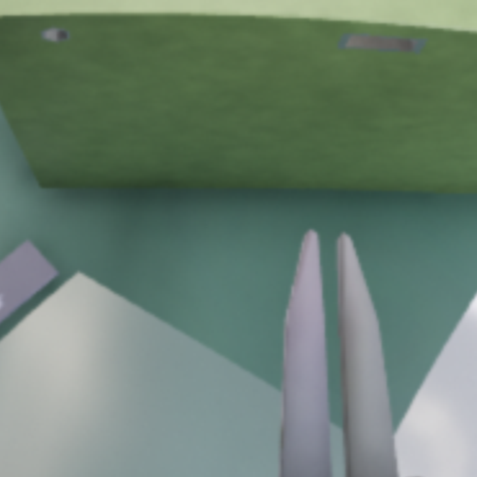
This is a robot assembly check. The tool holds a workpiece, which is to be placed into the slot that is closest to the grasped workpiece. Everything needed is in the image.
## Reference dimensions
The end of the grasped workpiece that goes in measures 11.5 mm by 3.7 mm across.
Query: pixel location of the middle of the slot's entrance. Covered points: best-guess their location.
(382,43)
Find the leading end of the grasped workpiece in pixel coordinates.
(326,229)
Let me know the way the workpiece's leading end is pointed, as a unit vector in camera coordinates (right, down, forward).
[-0.04, -0.98, 0.17]
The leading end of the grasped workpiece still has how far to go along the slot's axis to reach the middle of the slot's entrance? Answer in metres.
0.034 m
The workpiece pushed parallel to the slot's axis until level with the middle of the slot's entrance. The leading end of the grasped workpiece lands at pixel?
(318,41)
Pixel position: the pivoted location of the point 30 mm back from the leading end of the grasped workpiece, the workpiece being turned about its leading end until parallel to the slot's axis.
(333,419)
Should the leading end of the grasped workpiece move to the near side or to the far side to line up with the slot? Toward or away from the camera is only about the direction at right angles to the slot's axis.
far side
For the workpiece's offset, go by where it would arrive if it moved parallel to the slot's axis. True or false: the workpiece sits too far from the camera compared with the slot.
False
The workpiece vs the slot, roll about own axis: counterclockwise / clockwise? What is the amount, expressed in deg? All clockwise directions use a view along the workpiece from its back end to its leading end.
clockwise, 1°
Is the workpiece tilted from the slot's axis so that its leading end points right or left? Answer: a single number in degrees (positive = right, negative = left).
-1
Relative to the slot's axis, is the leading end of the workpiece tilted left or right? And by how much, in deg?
left, 1°
